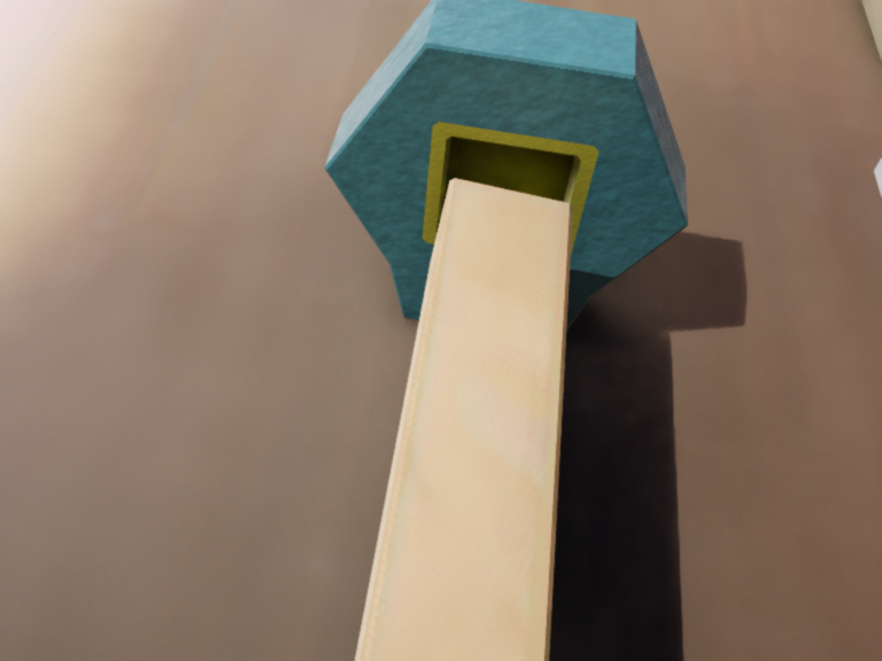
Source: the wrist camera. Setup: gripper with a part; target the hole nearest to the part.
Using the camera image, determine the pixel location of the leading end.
(498, 233)
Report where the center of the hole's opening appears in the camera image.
(504, 197)
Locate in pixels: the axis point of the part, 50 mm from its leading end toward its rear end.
(480, 375)
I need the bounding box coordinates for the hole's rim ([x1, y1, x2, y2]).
[435, 135, 582, 254]
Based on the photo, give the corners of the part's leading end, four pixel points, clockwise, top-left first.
(450, 175), (574, 202), (541, 286), (430, 262)
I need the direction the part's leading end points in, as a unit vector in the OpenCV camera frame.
[0.13, -0.76, 0.64]
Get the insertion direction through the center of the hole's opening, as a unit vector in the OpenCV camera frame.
[0.14, -0.75, 0.64]
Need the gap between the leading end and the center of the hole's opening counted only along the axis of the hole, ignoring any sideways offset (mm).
15.5 mm
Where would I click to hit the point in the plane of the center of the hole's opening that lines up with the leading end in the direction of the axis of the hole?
(504, 196)
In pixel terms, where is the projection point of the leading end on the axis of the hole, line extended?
(499, 234)
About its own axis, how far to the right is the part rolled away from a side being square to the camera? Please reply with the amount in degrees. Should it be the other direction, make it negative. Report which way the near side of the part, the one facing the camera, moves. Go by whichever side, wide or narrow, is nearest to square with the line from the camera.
7
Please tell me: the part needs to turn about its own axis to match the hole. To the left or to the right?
Left
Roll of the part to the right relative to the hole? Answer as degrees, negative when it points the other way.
5
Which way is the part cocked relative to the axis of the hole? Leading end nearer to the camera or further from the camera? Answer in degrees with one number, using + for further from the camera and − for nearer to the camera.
0
